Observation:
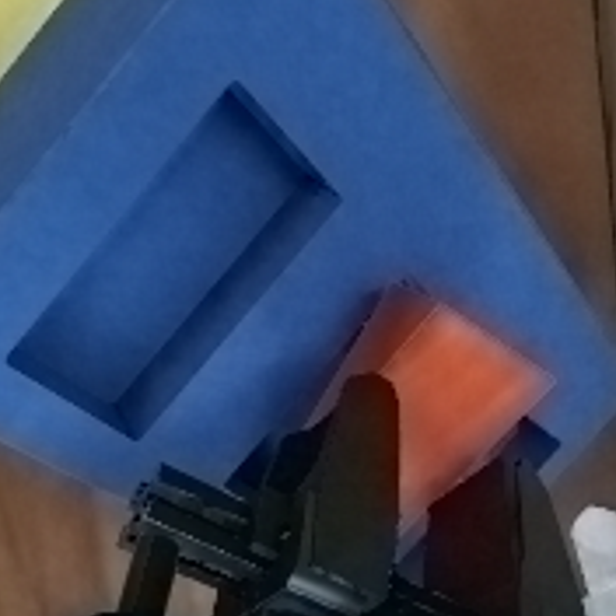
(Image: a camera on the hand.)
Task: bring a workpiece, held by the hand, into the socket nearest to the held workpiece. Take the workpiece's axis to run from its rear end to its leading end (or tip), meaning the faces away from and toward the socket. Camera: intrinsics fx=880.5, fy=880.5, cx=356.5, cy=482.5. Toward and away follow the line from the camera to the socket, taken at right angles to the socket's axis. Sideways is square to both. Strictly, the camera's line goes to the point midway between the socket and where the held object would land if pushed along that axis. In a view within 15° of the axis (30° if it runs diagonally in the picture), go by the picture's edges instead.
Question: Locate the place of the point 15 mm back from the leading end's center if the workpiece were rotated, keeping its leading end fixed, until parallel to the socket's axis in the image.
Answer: [413, 472]

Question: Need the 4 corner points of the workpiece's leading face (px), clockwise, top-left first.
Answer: [391, 279], [499, 349], [359, 570], [247, 518]

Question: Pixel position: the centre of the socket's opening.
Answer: [353, 414]

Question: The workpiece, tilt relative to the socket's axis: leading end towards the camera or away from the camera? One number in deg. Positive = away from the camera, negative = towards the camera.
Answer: 22.5

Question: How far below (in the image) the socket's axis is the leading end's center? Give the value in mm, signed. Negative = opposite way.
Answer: -0.3

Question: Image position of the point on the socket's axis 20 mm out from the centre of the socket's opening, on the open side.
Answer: [403, 464]

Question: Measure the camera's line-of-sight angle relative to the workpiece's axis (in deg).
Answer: 25.3

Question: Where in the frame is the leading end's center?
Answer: [374, 433]

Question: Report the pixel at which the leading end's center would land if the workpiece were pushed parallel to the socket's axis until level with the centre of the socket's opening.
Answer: [354, 414]

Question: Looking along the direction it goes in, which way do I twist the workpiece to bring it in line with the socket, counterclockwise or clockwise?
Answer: Twist it 10.3° clockwise.

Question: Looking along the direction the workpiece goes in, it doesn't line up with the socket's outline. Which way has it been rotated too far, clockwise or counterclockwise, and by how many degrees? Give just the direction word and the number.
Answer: counterclockwise 10.3
